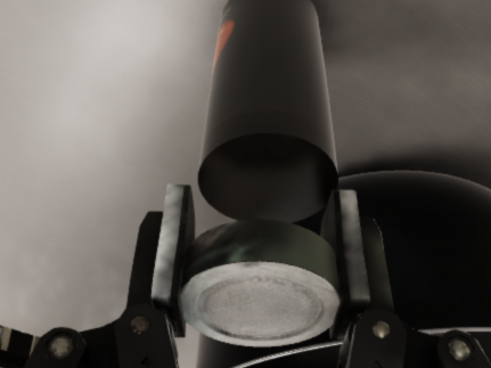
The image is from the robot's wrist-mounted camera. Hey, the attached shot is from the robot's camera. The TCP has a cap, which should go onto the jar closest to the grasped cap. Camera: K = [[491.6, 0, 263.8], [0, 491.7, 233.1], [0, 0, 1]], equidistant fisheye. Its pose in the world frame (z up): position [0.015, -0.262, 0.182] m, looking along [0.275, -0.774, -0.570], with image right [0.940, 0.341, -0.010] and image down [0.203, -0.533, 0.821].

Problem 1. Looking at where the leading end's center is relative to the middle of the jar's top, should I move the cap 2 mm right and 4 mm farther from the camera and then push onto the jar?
No. That move goes the wrong way. Tilt the cap's tail end 4° farther from the camera, pivoting on its leading end. Move the cap 2 mm right and 4 mm closer to the camera. Then push it straight on.

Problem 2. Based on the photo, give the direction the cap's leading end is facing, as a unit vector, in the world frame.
[0.03, -0.07, -1.00]

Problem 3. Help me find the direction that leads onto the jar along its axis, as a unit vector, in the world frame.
[0.00, 0.00, -1.00]

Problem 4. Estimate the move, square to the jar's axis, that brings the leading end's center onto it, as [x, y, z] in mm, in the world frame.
[0.3, 4.4, 0.0]

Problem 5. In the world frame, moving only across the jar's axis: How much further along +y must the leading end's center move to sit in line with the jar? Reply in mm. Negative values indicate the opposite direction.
4

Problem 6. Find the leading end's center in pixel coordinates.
[260, 269]

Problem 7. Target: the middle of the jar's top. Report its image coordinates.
[267, 184]

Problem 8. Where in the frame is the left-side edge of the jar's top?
[197, 183]

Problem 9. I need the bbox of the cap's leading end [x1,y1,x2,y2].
[183, 219, 337, 308]

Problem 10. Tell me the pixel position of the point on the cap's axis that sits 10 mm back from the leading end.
[259, 302]

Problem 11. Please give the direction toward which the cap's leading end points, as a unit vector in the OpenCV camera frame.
[0.01, -0.78, 0.63]

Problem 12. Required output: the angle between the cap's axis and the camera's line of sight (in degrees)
55

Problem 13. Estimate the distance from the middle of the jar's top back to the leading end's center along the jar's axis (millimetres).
26

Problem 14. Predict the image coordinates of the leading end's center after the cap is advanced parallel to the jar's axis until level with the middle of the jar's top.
[261, 193]
